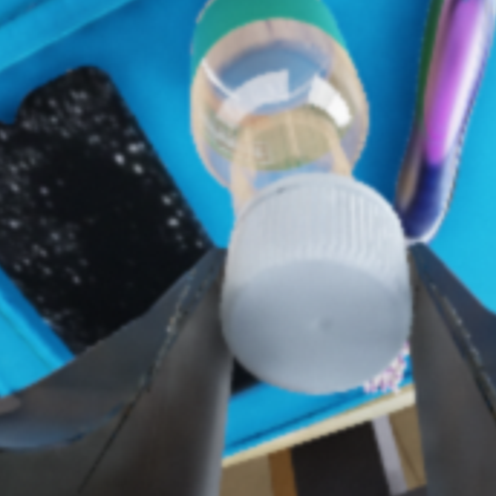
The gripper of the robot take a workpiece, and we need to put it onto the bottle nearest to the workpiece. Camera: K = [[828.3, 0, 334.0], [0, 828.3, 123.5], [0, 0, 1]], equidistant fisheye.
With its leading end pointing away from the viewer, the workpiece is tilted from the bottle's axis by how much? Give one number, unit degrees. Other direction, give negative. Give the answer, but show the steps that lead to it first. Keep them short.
If it were straight, the workpiece would be seen about 36° from end-on
It's seen about 34° from end-on
Its rear end leans 36 - 34 = 2° toward the viewer, so its leading end points away from the viewer
Final answer: 2

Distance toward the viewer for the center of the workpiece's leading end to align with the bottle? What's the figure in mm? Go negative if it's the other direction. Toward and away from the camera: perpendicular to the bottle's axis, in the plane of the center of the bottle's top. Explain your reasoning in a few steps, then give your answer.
Leading end at (317, 247), bottle at (298, 209)
Gap along the axis ≈ 20.8 mm
Pushed straight on, it lands at (303, 188)
Its miss has a component of 19.3 px toward the viewer
Scale that way ≈ 4.08 px/mm
Offset = 19.3 / 4.08 = 4.7 mm
Final answer: -4.7

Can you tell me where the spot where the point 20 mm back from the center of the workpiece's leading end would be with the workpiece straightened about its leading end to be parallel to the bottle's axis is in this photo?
(333, 317)
